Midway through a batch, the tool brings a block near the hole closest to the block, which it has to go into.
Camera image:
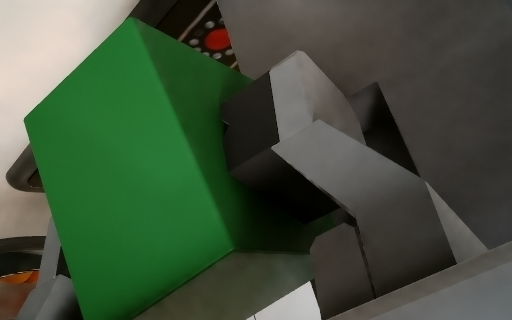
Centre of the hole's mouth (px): (356, 179)

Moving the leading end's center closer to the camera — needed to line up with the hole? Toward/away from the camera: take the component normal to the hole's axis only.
Yes
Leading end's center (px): (250, 199)
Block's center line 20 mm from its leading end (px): (185, 187)

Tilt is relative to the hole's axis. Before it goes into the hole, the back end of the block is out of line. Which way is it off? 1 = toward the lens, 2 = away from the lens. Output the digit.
1

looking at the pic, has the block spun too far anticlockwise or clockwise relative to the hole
anticlockwise

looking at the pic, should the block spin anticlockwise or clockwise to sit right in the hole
clockwise
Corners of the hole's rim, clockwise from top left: (284, 135), (376, 80), (446, 235), (336, 282)
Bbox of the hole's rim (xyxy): [284, 80, 446, 282]

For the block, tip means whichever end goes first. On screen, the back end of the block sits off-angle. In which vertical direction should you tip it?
Up

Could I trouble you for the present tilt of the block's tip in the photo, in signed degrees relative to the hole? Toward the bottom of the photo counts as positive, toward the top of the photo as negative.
-2°
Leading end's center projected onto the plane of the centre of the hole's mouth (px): (322, 218)

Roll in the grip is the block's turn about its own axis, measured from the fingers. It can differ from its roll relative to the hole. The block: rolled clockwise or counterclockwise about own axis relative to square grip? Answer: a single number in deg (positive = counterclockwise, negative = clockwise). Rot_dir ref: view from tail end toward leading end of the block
6
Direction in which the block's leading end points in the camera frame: [0.52, 0.16, 0.84]
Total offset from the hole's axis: 12 mm
